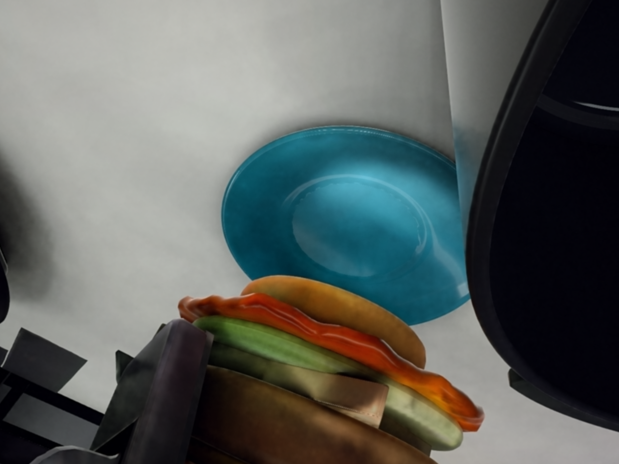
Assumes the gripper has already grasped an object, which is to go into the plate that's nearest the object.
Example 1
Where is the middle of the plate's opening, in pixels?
(351, 250)
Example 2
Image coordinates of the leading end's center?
(334, 318)
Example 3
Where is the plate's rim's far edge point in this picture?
(335, 321)
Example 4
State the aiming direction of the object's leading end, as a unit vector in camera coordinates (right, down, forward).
[0.35, -0.81, 0.48]
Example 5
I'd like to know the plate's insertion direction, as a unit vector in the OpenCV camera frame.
[0.22, -0.67, 0.71]
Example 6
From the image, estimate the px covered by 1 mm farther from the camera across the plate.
1.9
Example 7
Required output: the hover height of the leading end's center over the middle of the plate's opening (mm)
39.4 mm
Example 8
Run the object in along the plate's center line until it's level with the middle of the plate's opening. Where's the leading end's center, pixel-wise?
(354, 224)
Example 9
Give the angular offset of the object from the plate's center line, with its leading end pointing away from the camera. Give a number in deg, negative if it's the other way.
-15
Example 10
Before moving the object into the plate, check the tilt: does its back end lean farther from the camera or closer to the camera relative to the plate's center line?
Farther
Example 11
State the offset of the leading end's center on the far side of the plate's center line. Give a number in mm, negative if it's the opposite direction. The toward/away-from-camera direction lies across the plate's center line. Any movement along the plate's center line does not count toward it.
-13.3
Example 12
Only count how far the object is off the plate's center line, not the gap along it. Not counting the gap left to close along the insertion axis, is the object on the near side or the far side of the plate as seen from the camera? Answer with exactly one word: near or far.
near
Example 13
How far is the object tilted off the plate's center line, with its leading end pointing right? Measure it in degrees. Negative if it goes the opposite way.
7
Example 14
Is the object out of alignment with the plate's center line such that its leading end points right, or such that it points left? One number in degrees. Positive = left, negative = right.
-7
